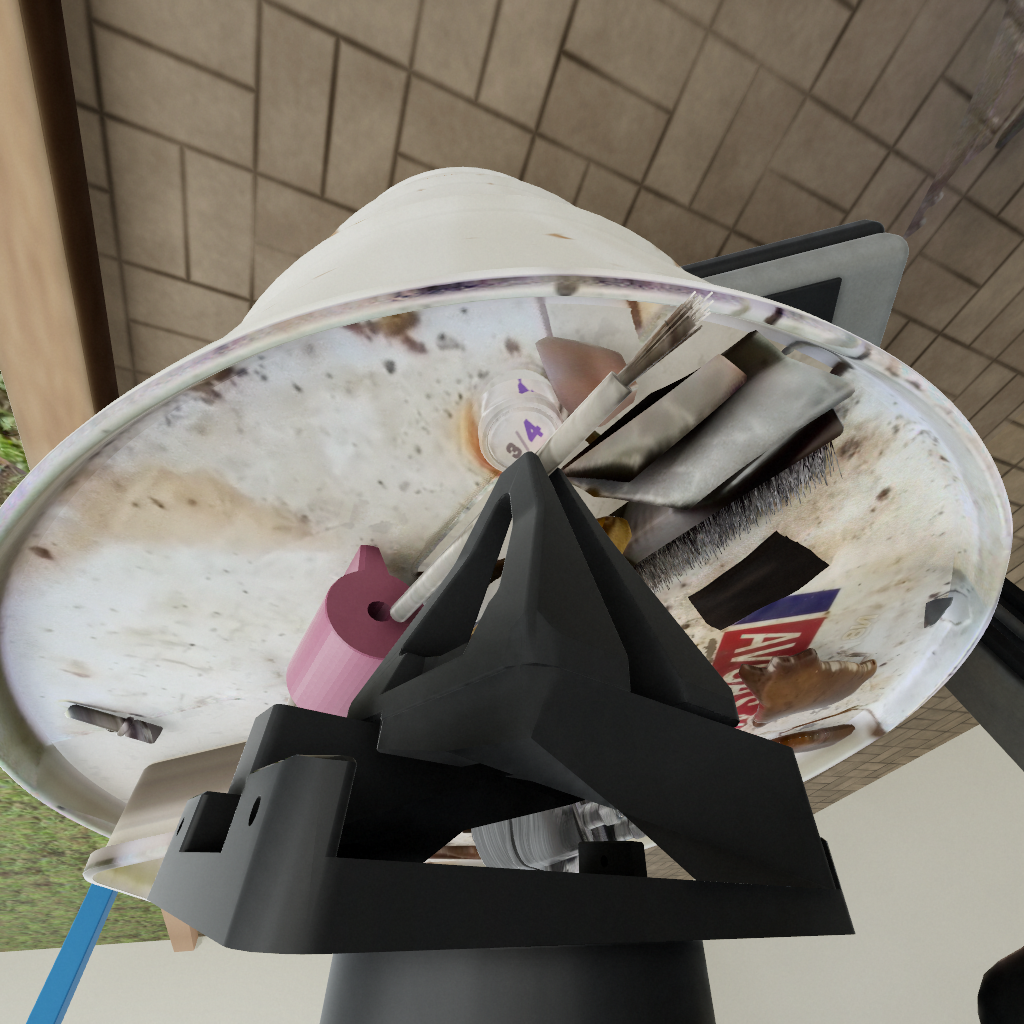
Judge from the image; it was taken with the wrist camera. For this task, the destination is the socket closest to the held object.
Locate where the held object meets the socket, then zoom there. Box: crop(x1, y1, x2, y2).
crop(350, 550, 450, 650)
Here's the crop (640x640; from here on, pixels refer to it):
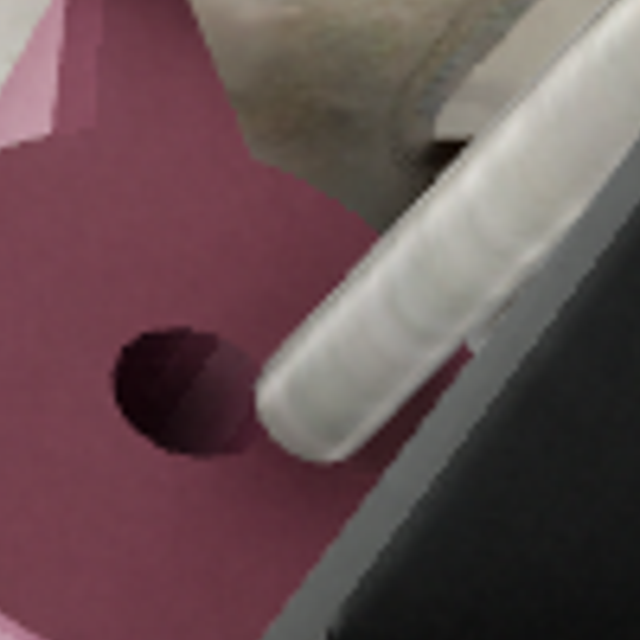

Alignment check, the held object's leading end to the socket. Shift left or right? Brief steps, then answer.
Leading end at (300, 417), socket at (193, 392)
Gap along the axis ≈ 0.6 mm
Pushed straight in, it lands at (296, 423)
Its miss has a component of 103.4 px right
Scale that way ≈ 16.62 px/mm
Offset = 103.4 / 16.62 = 6.2 mm
Final answer: left

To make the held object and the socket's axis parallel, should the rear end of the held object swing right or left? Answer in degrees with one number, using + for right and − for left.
-8

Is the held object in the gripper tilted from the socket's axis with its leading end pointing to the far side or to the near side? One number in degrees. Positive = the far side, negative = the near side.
1

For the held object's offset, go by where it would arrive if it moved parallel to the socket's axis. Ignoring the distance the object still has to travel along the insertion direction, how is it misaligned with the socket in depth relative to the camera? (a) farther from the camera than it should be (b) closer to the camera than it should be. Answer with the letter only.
a
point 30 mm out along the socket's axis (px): (406, 69)
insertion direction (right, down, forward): [-0.53, 0.70, 0.48]
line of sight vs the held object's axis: 43 degrees
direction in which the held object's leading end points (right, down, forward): [-0.63, 0.61, 0.48]
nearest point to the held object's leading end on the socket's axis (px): (197, 385)
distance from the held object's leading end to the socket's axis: 6.6 mm
